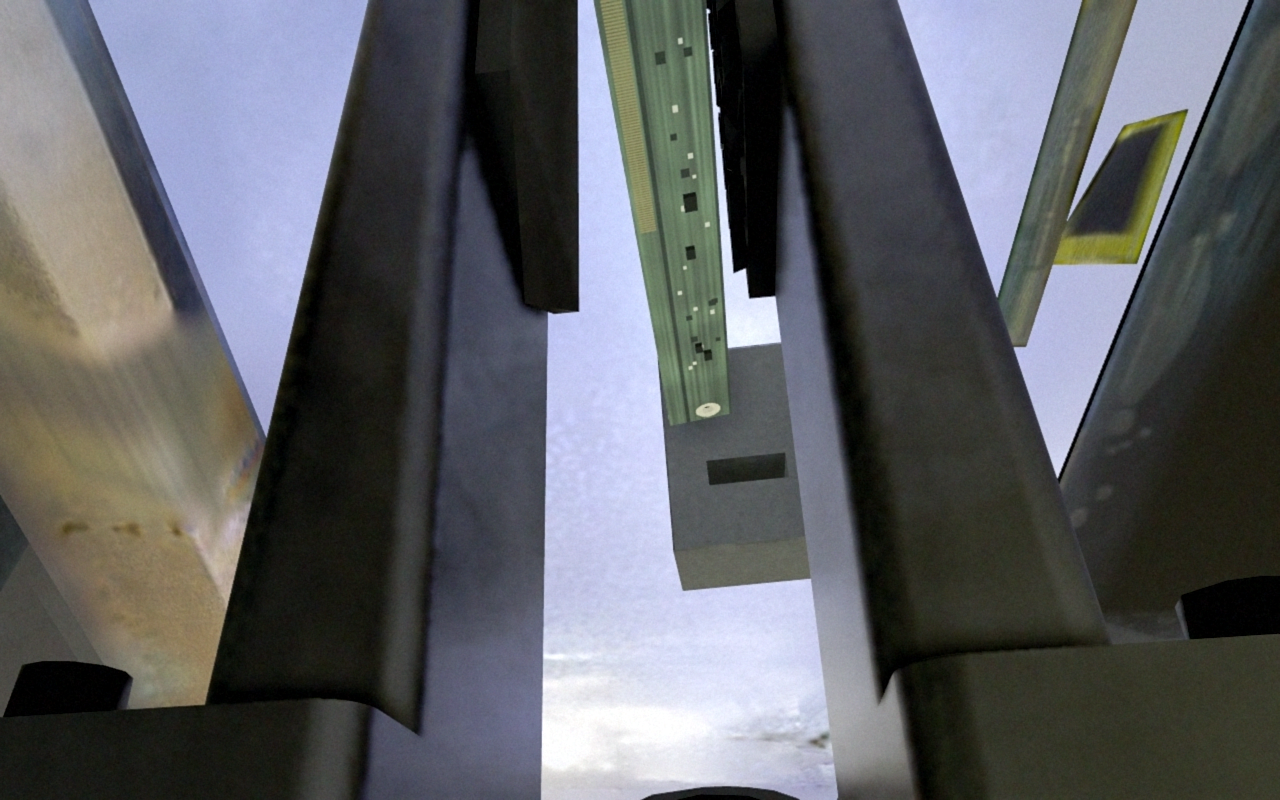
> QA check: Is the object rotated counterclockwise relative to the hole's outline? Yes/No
Yes
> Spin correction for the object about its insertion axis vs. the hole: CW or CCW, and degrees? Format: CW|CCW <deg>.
CW 6
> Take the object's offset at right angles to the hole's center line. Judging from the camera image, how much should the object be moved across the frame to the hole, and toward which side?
8.4 mm toward the right
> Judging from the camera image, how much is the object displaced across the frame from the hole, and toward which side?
8.4 mm toward the left
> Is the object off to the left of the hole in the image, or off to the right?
It's off to the left.
